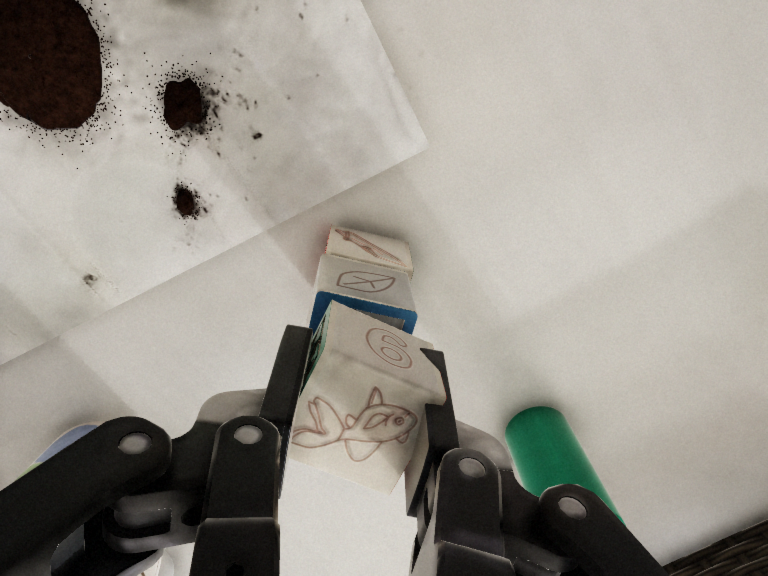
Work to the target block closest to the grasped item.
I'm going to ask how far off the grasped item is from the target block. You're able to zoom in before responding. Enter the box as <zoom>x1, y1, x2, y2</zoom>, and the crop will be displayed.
<zoom>260, 290, 480, 510</zoom>
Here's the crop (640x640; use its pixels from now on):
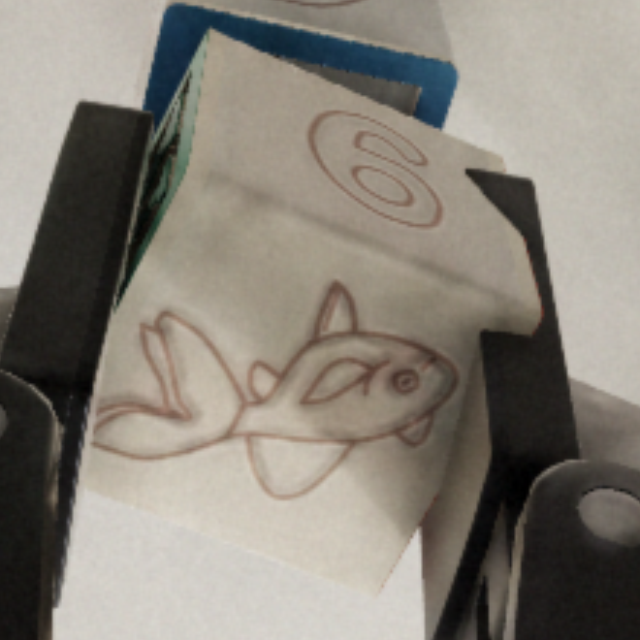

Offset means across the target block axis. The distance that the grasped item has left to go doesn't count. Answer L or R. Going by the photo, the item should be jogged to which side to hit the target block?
L

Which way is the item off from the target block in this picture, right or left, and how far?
Right, 0.7 mm

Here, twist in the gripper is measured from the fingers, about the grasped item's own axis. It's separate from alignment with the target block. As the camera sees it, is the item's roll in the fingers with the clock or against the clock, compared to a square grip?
with the clock

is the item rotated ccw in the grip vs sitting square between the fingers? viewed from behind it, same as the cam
no

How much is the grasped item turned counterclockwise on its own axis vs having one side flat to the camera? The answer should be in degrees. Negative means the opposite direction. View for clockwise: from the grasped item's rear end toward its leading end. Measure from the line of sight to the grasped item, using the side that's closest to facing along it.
-24.8

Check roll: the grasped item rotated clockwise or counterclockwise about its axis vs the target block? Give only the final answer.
Clockwise

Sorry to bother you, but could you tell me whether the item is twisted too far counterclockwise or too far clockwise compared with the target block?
Clockwise

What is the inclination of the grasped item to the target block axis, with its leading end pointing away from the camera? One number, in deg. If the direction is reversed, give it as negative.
5.3

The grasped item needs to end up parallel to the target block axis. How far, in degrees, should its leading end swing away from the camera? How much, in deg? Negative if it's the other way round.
-5.3
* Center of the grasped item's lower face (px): [288, 220]
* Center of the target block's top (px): [281, 162]
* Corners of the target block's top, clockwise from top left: [165, 1], [465, 67], [387, 308], [105, 253]
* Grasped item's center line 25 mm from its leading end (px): [287, 364]
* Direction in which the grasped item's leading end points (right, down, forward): [-0.04, -0.33, 0.94]
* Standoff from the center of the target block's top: 10.2 mm
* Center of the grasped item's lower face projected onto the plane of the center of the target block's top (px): [288, 164]
